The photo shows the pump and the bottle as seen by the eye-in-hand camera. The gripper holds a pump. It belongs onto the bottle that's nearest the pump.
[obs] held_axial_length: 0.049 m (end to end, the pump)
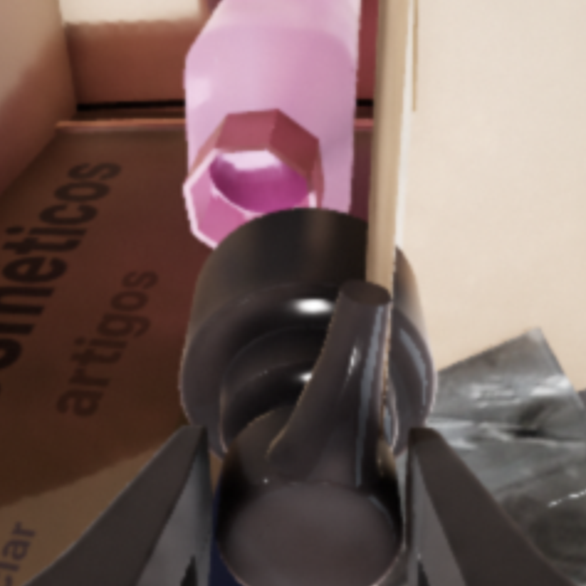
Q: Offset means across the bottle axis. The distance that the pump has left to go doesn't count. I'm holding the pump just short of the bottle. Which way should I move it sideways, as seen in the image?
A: Left.
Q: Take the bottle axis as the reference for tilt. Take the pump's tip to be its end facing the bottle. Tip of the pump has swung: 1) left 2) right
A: 1
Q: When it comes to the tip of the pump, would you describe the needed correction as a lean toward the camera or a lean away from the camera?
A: Toward
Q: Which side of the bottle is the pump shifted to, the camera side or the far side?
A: The camera side, 14 mm.
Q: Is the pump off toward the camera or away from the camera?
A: toward the camera
